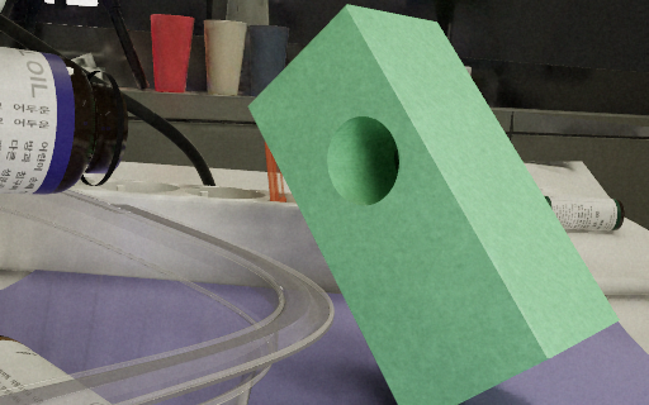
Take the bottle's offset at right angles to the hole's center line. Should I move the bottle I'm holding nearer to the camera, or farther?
I should move it farther.
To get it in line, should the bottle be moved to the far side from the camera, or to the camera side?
To the far side from the camera, 12 mm.
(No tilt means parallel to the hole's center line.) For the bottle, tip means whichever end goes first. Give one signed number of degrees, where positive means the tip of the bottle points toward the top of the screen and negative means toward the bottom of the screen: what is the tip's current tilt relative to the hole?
-5.0
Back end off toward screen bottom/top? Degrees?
Toward screen top, 5.0°
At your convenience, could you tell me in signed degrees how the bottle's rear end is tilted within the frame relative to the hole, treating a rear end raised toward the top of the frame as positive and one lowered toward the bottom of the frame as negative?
+5.0°
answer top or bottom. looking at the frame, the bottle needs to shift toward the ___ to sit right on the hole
bottom
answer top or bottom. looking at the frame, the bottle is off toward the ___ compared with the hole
top
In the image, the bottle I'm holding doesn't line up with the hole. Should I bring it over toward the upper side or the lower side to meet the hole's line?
lower
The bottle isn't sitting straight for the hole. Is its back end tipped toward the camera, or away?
Away
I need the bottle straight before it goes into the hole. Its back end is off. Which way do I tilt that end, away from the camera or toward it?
Toward the camera.
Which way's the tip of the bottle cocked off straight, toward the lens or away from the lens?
Toward
